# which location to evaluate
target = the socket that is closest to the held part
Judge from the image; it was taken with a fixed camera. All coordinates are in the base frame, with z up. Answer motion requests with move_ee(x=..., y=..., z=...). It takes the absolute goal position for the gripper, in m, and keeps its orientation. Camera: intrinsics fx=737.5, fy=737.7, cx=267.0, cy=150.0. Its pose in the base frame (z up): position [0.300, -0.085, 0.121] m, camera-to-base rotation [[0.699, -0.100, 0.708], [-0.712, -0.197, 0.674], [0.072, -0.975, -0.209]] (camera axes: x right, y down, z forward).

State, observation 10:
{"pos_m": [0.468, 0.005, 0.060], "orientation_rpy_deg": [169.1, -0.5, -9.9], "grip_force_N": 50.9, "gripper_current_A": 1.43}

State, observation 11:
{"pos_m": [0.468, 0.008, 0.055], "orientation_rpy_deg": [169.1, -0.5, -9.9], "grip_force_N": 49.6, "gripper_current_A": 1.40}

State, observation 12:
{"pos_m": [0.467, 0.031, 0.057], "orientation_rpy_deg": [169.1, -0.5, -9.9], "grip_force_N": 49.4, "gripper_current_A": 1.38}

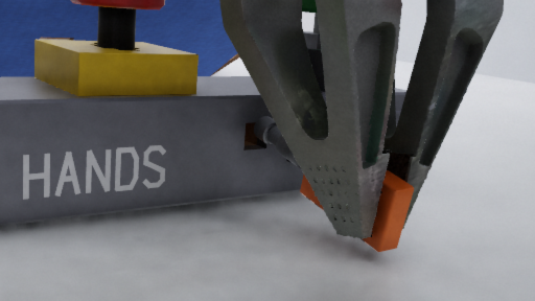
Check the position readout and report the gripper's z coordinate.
0.057
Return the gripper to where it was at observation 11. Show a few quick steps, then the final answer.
Now at [0.467, 0.031, 0.057]
Move by [0.001, -0.023, -0.002]
x: 0.467 + 0.001 = 0.468
y: 0.031 - 0.023 = 0.008
z: 0.057 - 0.002 = 0.055
So: move_ee(x=0.468, y=0.008, z=0.055)
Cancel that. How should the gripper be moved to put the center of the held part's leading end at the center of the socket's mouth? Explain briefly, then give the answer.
Now at [0.467, 0.031, 0.057]
Move by [0.001, 0.004, -0.004]
x: 0.467 + 0.001 = 0.468
y: 0.031 + 0.004 = 0.035
z: 0.057 - 0.004 = 0.053
So: move_ee(x=0.468, y=0.035, z=0.053)
